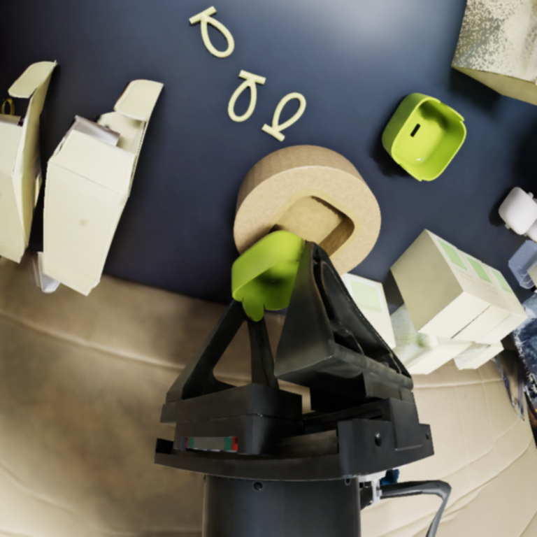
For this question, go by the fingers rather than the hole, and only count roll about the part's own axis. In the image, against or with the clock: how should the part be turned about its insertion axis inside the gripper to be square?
against the clock
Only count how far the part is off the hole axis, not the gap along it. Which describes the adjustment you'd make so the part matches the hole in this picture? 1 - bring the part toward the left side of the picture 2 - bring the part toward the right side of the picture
2
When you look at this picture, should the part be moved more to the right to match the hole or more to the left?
right
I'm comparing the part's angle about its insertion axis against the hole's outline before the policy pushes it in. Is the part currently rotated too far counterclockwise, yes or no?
No.
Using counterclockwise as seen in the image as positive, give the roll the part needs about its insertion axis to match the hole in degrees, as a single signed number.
11
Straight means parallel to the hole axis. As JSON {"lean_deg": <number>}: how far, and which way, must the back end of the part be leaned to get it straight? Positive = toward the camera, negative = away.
{"lean_deg": 12}
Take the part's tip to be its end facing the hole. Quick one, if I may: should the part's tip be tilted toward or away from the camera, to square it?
Away
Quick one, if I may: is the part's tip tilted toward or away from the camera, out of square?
Toward
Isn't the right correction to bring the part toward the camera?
Yes
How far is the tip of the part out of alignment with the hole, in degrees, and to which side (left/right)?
5 degrees, left
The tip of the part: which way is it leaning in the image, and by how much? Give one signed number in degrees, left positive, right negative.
5°
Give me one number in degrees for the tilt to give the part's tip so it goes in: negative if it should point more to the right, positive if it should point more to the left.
-5°
